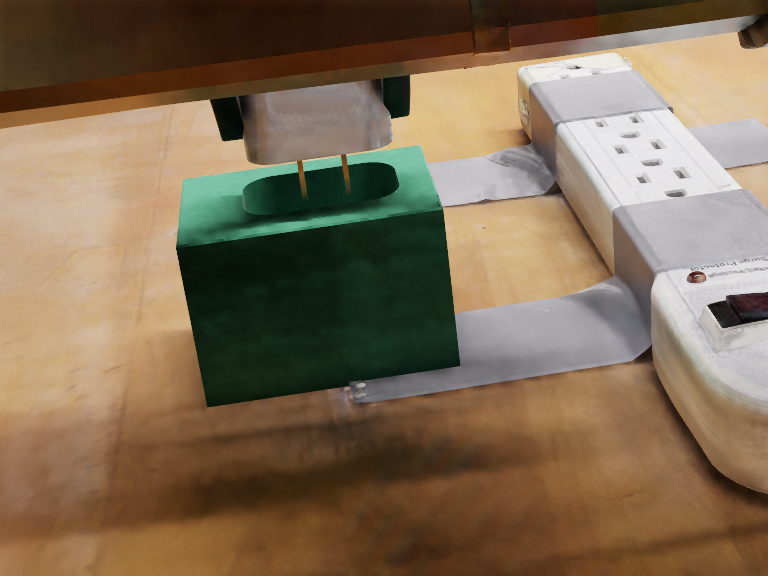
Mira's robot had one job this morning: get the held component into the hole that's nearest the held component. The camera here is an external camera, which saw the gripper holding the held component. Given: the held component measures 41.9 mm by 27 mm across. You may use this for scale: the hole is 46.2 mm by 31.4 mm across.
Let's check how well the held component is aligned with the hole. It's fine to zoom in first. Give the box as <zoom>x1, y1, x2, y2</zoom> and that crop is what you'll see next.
<zoom>190, 40, 480, 330</zoom>
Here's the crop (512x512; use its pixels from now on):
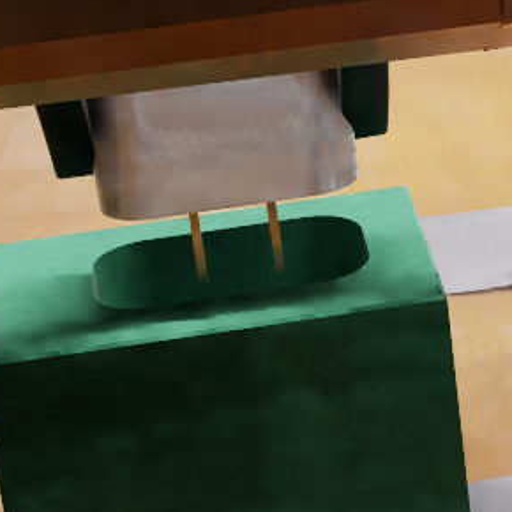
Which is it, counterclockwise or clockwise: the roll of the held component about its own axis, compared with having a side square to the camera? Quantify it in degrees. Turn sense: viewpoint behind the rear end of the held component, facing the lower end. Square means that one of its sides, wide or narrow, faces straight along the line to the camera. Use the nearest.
0°
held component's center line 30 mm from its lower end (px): (216, 100)
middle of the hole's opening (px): (229, 260)
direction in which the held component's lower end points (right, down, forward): [0.12, 0.90, 0.41]
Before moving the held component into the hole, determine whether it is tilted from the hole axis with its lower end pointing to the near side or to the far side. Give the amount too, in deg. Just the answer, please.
near side, 1°
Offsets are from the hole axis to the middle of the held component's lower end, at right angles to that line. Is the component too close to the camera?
Yes.
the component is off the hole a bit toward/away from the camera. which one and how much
toward, 10.0 mm
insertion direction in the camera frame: [0.12, 0.90, 0.43]
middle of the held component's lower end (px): (241, 275)
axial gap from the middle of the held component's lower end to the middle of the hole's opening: 1.0 mm
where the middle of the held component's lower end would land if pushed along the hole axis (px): (242, 280)
